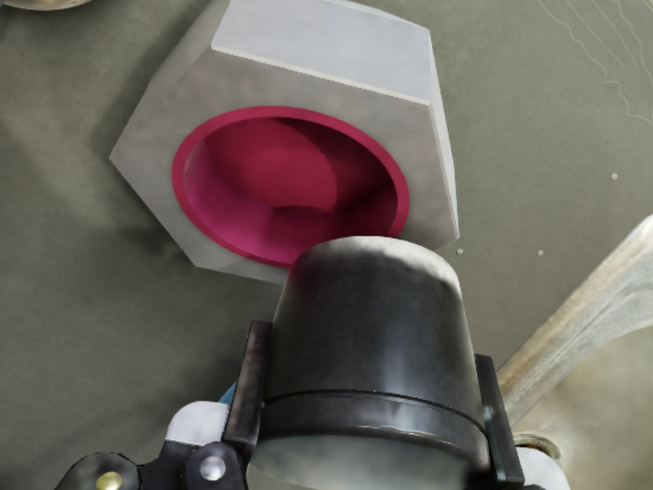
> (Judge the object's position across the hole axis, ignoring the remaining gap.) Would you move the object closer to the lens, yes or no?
Yes
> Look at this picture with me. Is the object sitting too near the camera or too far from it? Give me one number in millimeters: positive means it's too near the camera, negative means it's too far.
-25.2 mm
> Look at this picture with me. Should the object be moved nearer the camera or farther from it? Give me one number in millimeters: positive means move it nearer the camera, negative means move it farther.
+25.2 mm
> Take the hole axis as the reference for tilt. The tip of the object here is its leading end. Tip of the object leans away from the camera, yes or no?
No
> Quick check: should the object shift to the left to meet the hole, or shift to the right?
It should shift to the left.
